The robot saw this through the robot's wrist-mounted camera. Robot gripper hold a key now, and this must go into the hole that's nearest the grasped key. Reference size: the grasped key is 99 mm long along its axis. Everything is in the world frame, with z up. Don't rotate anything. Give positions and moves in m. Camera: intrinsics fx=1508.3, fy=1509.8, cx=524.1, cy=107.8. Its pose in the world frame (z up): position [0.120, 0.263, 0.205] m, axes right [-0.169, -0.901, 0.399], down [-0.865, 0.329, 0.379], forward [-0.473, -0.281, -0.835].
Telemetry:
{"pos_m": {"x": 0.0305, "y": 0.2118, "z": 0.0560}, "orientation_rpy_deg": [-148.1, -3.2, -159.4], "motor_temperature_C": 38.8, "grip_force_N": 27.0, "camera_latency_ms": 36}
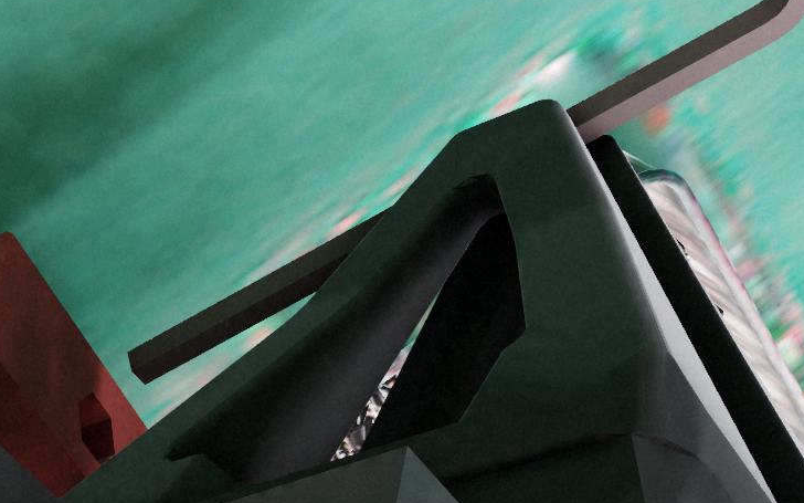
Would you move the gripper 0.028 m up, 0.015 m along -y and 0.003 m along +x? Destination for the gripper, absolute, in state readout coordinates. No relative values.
{"x": 0.0335, "y": 0.1968, "z": 0.0840}

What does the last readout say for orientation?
[-148.1, -3.2, -159.4]
